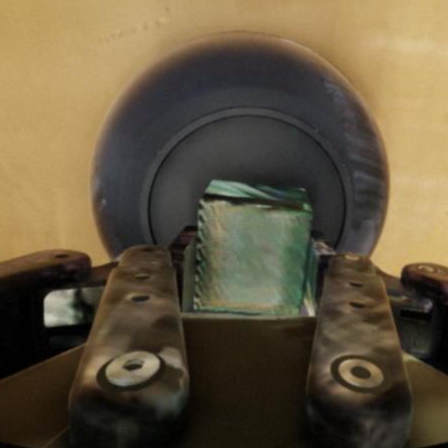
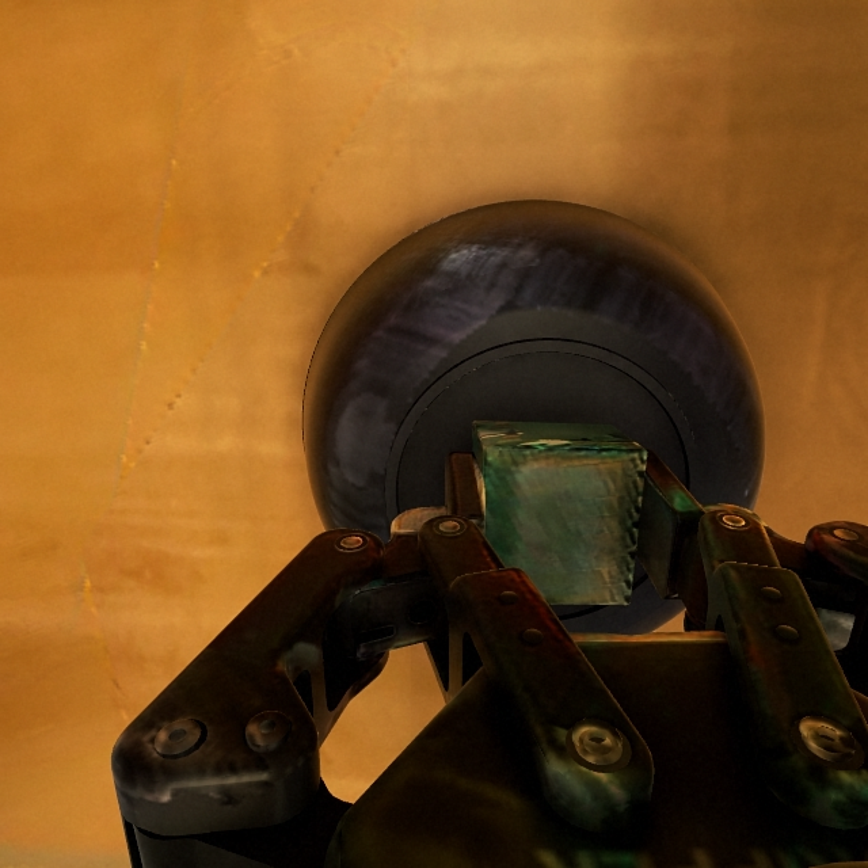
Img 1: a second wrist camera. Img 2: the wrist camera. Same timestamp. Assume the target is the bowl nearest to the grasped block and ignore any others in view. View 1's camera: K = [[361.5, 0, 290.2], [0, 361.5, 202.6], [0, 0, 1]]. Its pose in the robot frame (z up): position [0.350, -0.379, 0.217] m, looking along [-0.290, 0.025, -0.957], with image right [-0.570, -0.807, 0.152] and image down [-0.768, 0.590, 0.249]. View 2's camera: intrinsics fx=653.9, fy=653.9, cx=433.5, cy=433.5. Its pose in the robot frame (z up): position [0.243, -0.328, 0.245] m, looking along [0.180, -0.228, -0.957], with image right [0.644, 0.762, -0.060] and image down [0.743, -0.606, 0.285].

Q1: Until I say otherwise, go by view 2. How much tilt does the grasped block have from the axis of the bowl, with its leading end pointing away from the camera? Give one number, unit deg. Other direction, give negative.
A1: 0
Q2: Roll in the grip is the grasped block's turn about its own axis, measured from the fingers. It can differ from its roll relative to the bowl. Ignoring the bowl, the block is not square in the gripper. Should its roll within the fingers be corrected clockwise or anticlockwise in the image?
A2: Anticlockwise
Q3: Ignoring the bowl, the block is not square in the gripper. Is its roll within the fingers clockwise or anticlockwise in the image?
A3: Clockwise
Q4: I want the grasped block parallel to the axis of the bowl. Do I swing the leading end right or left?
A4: Right
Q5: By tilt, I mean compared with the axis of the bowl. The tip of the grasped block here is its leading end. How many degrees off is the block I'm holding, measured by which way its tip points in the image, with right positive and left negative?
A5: -5°
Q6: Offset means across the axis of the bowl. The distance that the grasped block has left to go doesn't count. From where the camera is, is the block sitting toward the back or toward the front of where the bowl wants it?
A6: front
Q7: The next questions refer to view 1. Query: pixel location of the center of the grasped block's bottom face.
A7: [255, 231]
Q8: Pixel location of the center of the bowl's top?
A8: [253, 213]
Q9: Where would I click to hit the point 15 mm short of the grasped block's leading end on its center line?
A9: [254, 245]
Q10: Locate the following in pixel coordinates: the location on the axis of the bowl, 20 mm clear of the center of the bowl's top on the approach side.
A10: [256, 227]
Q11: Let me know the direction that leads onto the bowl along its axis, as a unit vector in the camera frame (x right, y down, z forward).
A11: [-0.15, -0.25, 0.96]
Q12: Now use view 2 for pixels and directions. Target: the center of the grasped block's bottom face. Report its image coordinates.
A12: [537, 491]
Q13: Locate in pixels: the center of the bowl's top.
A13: [535, 494]
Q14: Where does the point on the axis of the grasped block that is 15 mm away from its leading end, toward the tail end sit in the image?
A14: [547, 511]
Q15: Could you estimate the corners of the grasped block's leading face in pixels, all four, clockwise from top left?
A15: [472, 419], [612, 422], [598, 558], [466, 556]
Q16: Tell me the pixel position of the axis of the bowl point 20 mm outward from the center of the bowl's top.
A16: [542, 522]
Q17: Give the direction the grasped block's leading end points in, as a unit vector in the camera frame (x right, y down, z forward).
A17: [-0.02, -0.26, 0.97]
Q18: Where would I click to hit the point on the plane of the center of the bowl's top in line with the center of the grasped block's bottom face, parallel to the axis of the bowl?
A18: [534, 478]
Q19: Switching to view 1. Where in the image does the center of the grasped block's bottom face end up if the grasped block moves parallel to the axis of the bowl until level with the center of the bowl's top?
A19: [254, 223]
